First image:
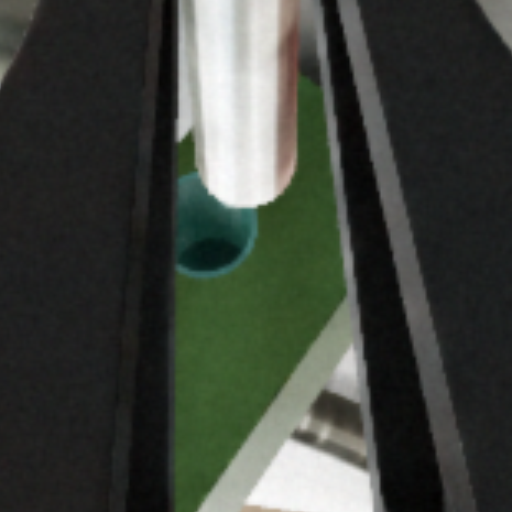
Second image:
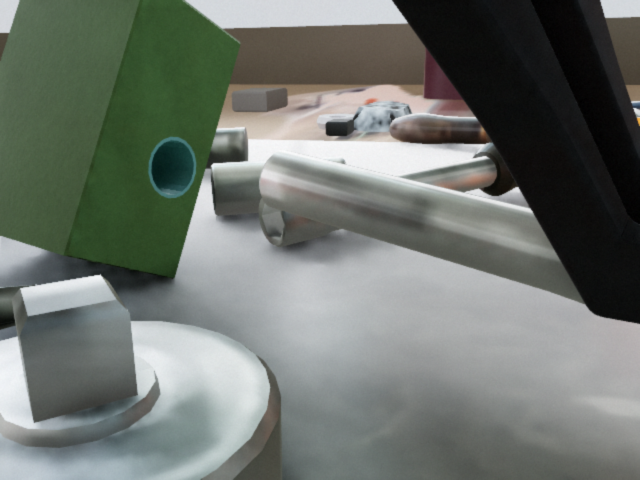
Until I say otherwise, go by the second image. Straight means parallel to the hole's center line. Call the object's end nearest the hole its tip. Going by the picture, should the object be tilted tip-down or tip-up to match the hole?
tip-down

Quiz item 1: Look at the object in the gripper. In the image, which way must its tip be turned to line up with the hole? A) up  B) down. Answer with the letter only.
B

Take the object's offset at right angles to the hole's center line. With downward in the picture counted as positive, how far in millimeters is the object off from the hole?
-1.1 mm

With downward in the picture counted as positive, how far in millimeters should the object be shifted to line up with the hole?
+1.1 mm

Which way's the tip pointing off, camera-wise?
Toward the camera.

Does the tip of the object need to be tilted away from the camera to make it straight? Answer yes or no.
yes

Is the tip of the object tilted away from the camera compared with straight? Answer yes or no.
no

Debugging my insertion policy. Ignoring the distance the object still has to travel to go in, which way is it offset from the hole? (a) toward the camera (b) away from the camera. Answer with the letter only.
a

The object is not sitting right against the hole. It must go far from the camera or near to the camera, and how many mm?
Far from the camera, by 8.3 mm.
